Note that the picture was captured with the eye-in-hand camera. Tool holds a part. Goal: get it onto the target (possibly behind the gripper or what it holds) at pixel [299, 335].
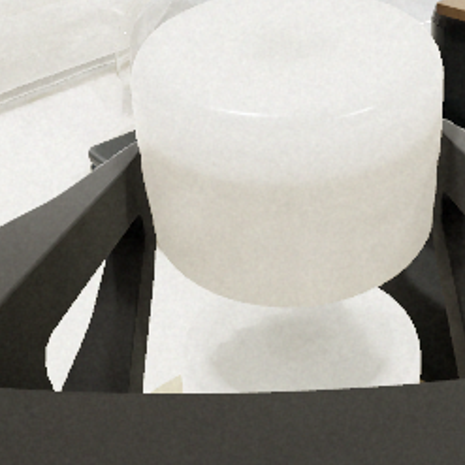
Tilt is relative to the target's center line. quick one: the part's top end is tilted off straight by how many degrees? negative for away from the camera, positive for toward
+7°
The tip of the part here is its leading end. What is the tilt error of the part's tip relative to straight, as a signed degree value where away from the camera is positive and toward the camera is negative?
+7°
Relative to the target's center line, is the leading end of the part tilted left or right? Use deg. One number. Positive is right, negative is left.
0
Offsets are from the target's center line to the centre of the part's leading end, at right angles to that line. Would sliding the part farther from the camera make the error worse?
Yes
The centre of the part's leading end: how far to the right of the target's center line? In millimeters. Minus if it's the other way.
-0.1
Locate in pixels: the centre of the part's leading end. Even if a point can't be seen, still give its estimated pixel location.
(293, 203)
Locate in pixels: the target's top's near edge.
(303, 425)
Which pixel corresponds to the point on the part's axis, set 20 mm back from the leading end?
(288, 115)
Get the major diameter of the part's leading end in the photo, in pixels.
278
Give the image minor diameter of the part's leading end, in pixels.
180
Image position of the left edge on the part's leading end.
(155, 208)
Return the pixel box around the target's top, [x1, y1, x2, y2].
[185, 266, 413, 423]
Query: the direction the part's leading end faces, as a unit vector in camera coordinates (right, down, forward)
[0.02, 0.84, 0.54]
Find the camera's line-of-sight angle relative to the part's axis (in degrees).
50
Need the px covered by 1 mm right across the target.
4.7
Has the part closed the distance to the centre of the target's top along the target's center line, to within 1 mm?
No
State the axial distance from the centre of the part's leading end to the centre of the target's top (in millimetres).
32.6
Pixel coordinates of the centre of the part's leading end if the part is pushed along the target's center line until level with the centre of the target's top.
(298, 327)
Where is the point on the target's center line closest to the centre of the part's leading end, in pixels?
(293, 210)
